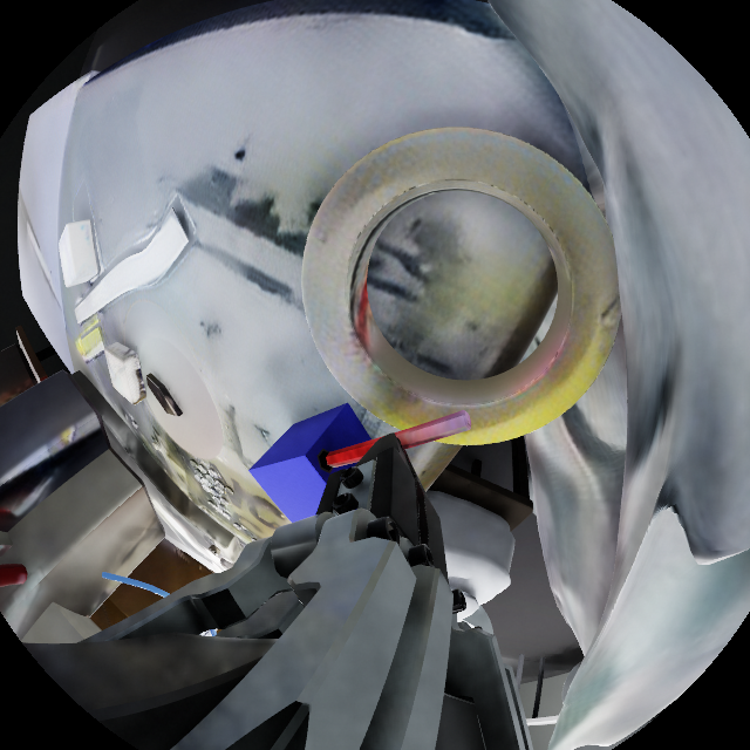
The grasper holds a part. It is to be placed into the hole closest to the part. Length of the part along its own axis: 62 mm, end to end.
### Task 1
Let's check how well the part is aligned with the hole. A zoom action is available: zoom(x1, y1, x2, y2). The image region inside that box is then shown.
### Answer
zoom(300, 400, 420, 520)
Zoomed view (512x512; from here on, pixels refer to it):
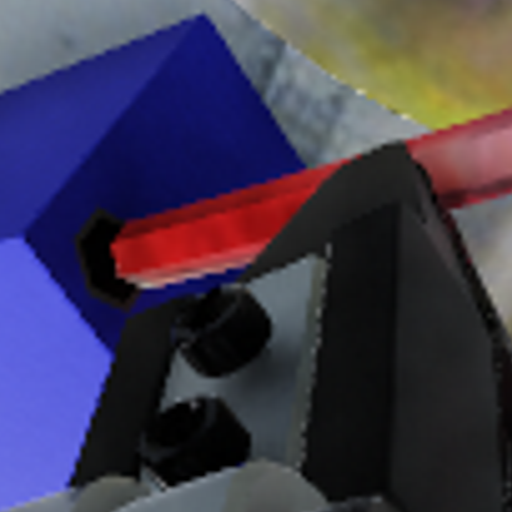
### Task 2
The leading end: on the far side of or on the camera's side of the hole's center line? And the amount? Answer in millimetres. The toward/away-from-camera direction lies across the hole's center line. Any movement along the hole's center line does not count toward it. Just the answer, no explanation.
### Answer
Far side, 2.4 mm
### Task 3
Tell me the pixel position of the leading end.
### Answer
(131, 256)
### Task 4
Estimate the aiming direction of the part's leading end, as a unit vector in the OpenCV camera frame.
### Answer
[-0.80, 0.35, 0.48]
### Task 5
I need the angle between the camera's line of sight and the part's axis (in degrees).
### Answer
48°
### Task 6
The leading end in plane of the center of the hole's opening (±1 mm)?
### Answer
Yes
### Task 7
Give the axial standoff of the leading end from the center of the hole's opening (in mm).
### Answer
0.3 mm
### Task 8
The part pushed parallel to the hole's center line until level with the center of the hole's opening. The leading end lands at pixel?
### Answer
(129, 257)
